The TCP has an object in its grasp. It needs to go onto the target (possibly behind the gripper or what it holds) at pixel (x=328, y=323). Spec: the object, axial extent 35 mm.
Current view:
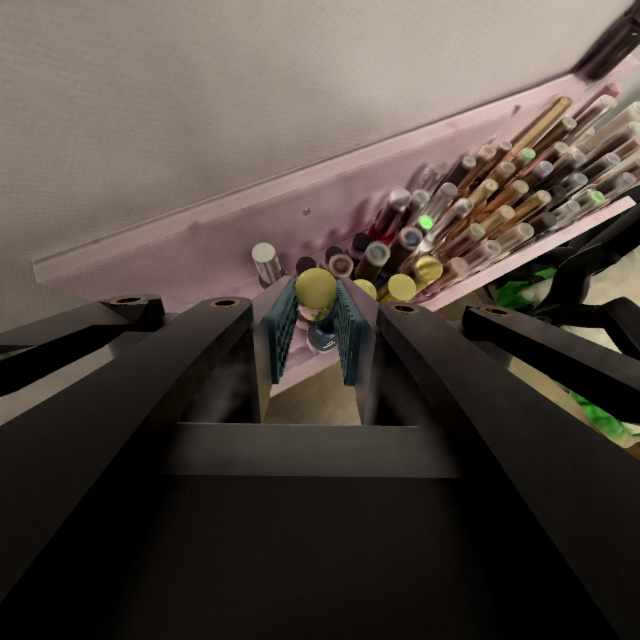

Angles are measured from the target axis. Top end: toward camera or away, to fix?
away
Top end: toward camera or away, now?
toward
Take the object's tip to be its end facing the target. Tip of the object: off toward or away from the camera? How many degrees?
Away, 5°
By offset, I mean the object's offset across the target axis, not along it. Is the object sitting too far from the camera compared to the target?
Yes
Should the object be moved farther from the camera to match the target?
No
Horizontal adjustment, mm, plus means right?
11 mm
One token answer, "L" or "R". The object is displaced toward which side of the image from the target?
L
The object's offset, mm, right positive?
-11 mm
